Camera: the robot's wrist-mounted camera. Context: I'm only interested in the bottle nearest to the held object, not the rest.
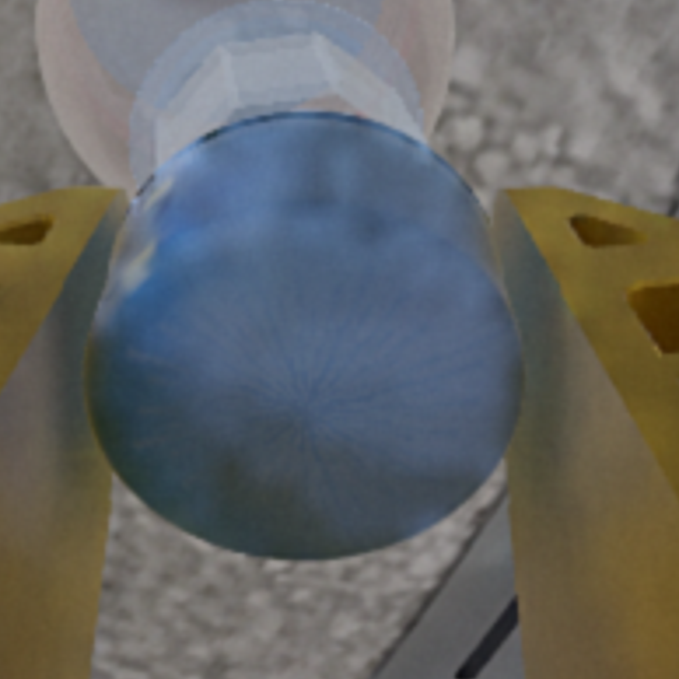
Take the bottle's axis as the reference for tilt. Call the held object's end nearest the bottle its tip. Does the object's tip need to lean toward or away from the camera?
It needs to lean toward the camera.
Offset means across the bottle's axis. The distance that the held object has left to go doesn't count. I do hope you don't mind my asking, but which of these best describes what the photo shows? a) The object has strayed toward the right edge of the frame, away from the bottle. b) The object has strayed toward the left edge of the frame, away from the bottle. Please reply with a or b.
b
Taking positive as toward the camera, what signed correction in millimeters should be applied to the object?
+1.6 mm
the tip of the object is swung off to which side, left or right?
right
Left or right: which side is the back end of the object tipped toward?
Left
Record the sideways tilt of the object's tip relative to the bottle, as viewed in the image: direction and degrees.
Right, 7.1°
